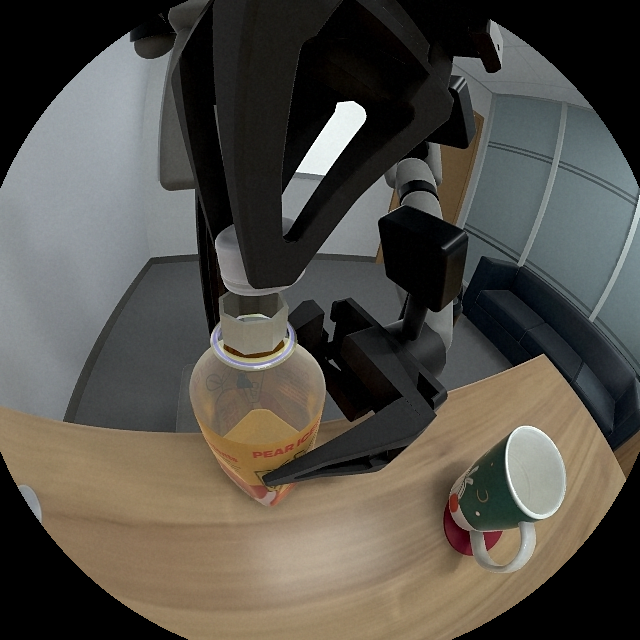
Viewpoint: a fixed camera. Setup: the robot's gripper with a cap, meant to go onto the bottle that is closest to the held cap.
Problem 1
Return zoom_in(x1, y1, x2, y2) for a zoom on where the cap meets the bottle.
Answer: zoom_in(190, 210, 330, 350)
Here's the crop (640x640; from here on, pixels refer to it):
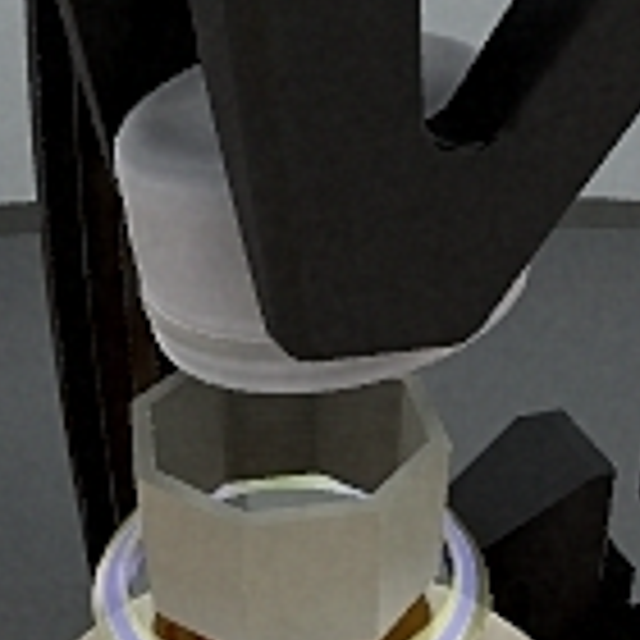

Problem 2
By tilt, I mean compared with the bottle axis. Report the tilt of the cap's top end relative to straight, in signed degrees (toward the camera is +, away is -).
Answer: +3°

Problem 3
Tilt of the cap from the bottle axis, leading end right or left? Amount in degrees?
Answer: Right, 11°

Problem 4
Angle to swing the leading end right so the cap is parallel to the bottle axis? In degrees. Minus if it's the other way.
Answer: -11

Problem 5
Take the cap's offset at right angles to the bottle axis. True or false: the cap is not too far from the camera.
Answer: False

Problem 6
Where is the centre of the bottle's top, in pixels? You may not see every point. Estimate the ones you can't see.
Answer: (286, 421)

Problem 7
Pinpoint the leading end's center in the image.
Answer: (338, 277)

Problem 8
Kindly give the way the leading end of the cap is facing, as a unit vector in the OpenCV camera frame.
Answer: [0.03, 0.73, 0.68]

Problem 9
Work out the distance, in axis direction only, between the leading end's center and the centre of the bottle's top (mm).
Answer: 6 mm

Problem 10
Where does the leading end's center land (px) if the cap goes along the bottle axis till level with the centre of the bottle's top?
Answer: (336, 341)

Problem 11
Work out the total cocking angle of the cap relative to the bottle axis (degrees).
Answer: 12°
